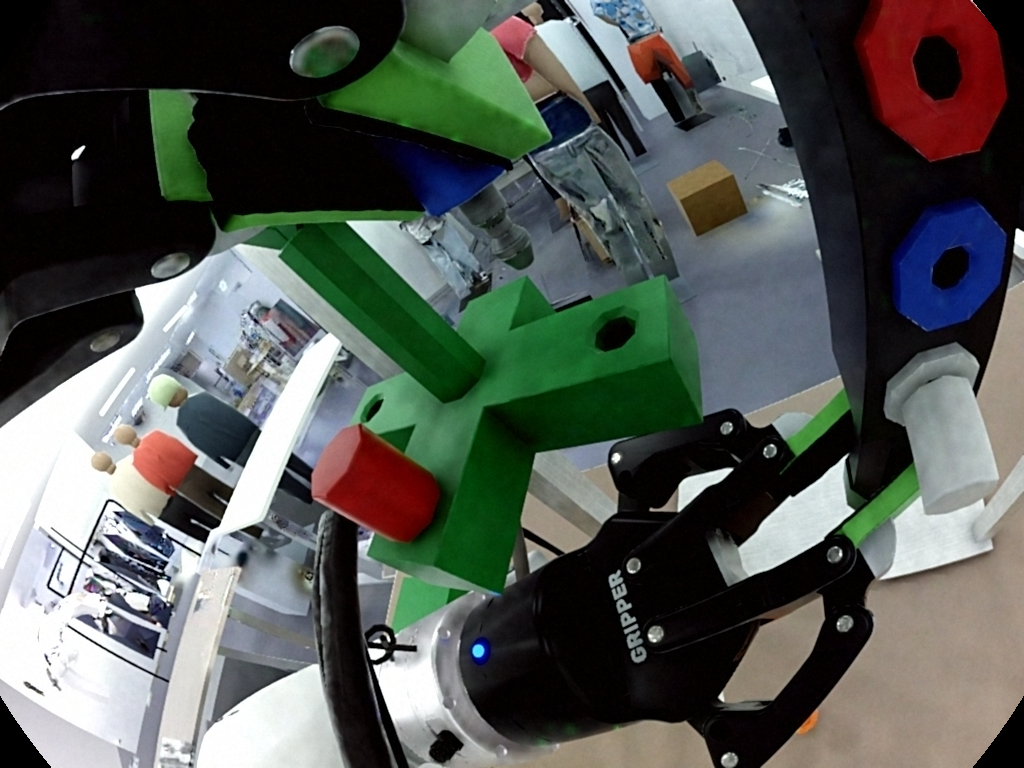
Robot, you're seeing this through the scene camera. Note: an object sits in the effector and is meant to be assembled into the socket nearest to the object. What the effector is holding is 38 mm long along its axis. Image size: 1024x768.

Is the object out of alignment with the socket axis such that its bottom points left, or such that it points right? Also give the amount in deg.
left, 3°
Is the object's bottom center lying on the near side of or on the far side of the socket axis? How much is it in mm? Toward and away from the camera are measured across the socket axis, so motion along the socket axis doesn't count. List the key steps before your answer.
Bottom at x=526, y=264, socket at x=611, y=328
Gap along the axis ≈ 20.8 mm
Pushed straight in, it lands at x=584, y=339
Its miss has a component of 7.0 px to the far side
Scale that way ≈ 2.93 px/mm
Offset = 7.0 / 2.93 = 2.4 mm
So: far side, 2.4 mm
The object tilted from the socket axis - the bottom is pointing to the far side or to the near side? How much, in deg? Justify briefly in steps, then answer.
Bottom at x=526, y=264
20 mm back along its center line: x=459, y=174
If it were straight, that would be at x=454, y=178
The difference has a component of 0.0 px to the far side
At about 0.75 px/mm, that's 0.0 / 0.75 = 0.0 mm
Its top leans asin(0.0 / 20) = 0° that way
So: 0°
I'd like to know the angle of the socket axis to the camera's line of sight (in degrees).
54°
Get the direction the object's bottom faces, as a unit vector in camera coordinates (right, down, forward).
[0.54, 0.62, 0.56]
